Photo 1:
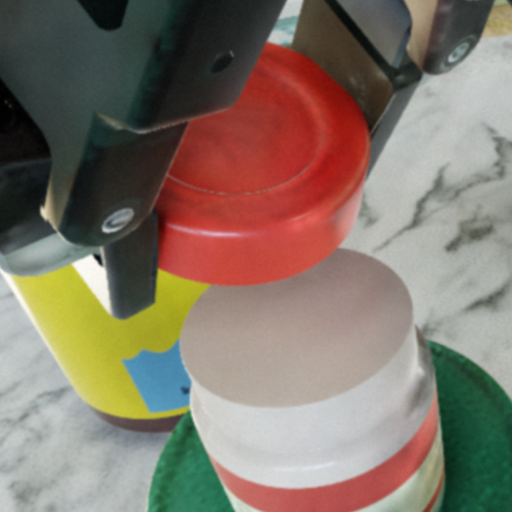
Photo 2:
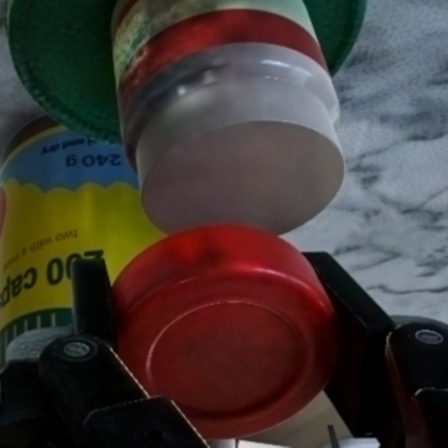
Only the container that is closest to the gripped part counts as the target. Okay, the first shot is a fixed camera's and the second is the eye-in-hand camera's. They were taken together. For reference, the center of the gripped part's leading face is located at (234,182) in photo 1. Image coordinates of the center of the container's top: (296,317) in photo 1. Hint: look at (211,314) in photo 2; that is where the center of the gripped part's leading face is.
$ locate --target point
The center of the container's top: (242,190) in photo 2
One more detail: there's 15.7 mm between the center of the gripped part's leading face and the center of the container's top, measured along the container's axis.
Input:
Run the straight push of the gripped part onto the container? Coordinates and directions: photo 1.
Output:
No. Swing the gripped part's tail end 9.5 degrees left and 17.8 degrees away from the camera, pivoting on its leading end. Move the gripped part 3.7 mm right and 20.4 mm toward the camera. Then guide it straight on.

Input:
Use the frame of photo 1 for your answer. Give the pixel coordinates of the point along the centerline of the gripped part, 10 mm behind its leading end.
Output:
(232,139)

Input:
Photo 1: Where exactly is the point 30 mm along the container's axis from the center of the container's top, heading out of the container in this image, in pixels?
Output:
(254,162)

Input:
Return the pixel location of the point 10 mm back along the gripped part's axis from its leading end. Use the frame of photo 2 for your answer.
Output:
(221,349)

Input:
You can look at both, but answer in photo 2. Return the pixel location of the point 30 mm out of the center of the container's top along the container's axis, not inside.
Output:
(275,330)

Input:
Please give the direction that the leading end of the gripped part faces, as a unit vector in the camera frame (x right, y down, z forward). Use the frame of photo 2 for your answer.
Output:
[-0.04, -0.49, 0.87]

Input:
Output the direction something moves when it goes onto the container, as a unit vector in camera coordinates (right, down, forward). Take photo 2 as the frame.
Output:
[-0.05, -0.76, 0.65]

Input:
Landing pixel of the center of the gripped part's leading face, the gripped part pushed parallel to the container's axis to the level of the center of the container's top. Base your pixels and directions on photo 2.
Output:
(200,248)

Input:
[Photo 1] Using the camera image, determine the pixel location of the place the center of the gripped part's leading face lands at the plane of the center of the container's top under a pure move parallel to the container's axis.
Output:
(256,253)

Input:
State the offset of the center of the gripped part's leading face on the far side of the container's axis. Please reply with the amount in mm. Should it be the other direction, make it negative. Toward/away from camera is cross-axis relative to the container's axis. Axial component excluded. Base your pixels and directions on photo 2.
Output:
+17.8

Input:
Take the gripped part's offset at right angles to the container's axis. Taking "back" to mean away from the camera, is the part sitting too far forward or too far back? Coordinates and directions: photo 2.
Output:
too far back
